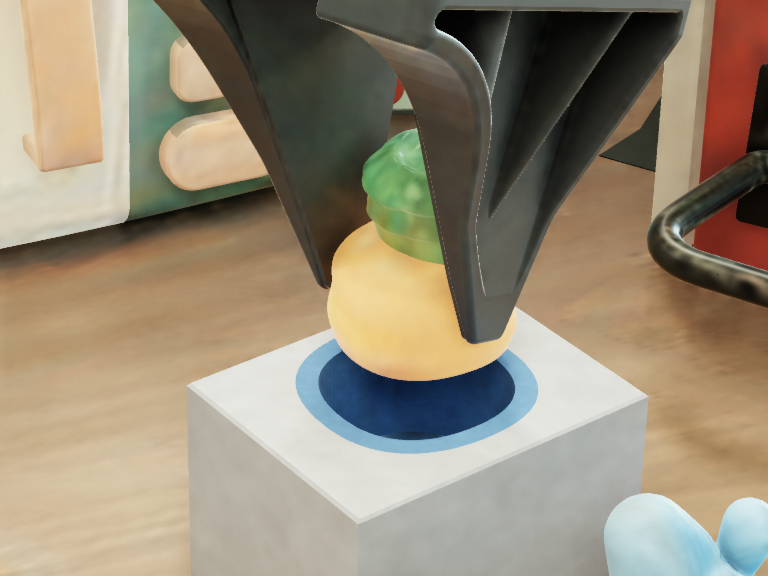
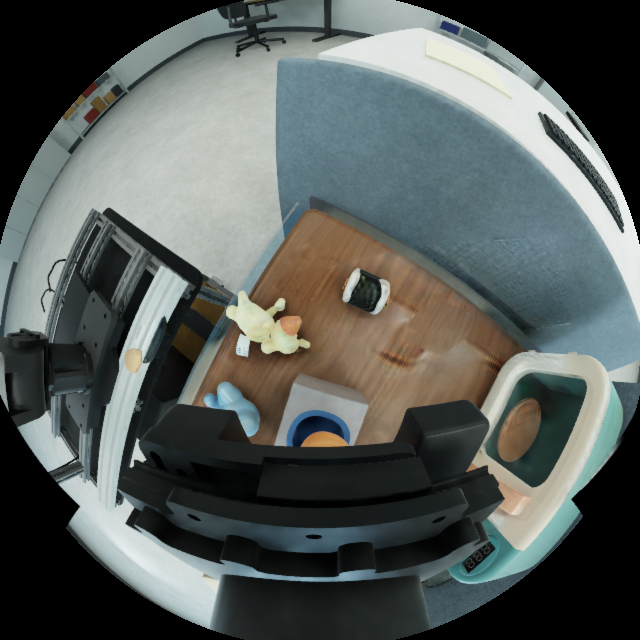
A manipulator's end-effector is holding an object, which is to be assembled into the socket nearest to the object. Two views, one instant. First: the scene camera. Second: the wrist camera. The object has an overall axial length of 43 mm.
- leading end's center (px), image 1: (419, 335)
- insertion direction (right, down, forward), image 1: [-0.02, 0.85, 0.52]
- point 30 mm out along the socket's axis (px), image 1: (419, 258)
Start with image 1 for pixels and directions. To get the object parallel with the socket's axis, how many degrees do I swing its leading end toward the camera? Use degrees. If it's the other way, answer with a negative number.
-1
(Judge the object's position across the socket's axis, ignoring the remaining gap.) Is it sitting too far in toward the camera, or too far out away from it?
Too far out away from it
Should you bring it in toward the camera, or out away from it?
In toward the camera
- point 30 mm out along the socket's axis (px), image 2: (316, 458)
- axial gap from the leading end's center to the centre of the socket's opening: 6.0 mm
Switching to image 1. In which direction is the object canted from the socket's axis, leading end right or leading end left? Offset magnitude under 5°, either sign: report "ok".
ok
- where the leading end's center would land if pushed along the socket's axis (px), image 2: (324, 448)
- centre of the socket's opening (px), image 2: (318, 439)
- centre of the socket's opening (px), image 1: (416, 384)
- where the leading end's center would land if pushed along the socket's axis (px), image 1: (418, 359)
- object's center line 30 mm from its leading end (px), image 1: (427, 208)
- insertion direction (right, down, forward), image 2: [0.02, 0.09, 1.00]
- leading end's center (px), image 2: (324, 452)
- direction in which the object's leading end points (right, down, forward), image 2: [0.03, 0.07, 1.00]
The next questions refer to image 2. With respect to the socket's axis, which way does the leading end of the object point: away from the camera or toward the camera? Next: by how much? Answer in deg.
toward, 1°
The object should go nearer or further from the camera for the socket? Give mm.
Nearer, 7.9 mm.
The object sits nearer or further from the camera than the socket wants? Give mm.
Further, 7.9 mm.
